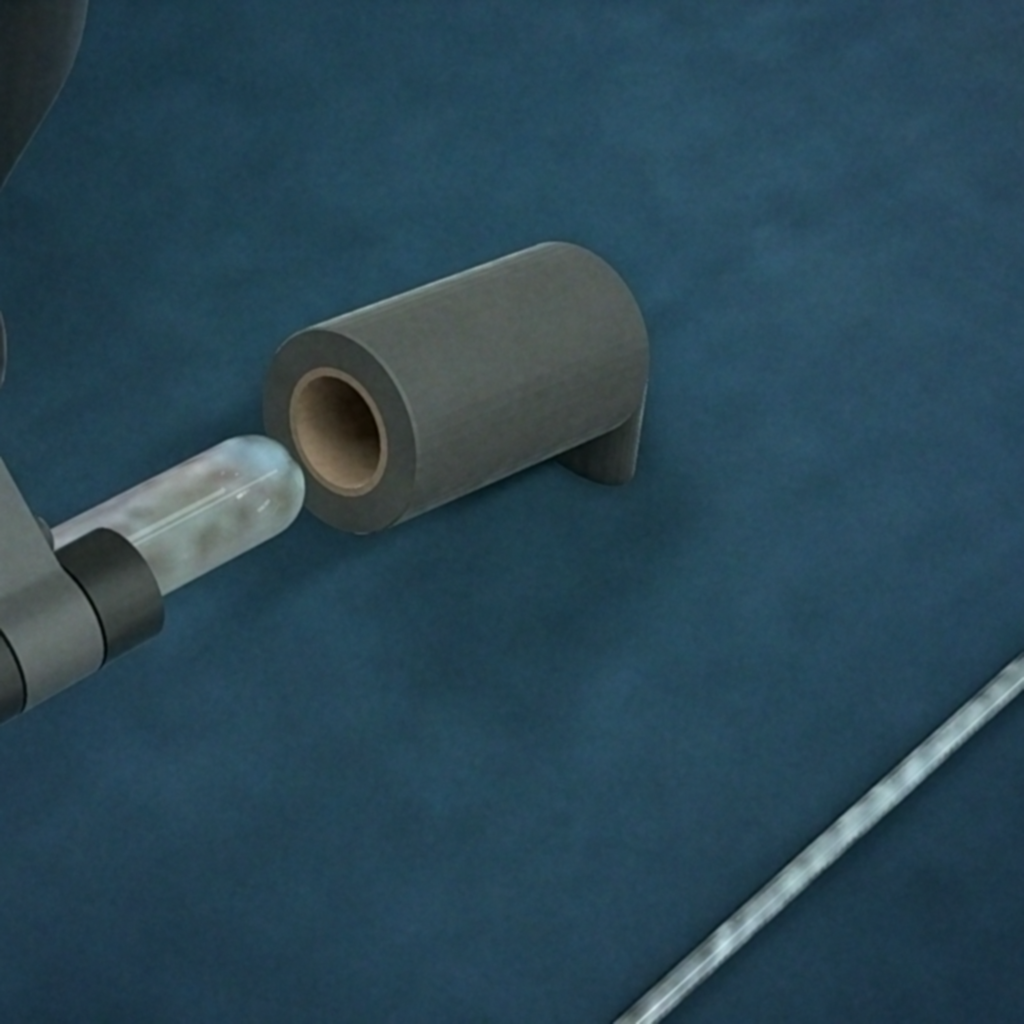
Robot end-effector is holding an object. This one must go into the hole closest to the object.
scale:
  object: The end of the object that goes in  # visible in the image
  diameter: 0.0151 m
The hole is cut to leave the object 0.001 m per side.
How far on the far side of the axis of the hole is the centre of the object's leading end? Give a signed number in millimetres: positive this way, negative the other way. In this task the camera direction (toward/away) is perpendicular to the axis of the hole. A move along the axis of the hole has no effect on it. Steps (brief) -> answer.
Leading end at (290, 467), hole at (337, 432)
Gap along the axis ≈ 12.3 mm
Pushed straight in, it lands at (348, 443)
Its miss has a component of 5.9 px toward the camera
Scale that way ≈ 4.57 px/mm
Offset = 5.9 / 4.57 = 1.3 mm
Answer: -1.3
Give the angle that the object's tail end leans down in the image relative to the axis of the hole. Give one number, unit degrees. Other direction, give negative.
5
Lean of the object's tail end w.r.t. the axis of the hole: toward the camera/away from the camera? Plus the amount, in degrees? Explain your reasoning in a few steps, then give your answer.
Leading end at (290, 467)
20 mm back along its center line: (185, 522)
If it were straight, that would be at (190, 508)
The difference has a component of 11.4 px away from the camera
At about 4.52 px/mm, that's 11.4 / 4.52 = 2.5 mm
Its tail end leans asin(2.5 / 20) = 7° that way, so its leading end points toward the camera
Answer: away, 7°
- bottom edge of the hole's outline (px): (359, 486)
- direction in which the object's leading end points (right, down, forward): [0.69, -0.39, 0.60]
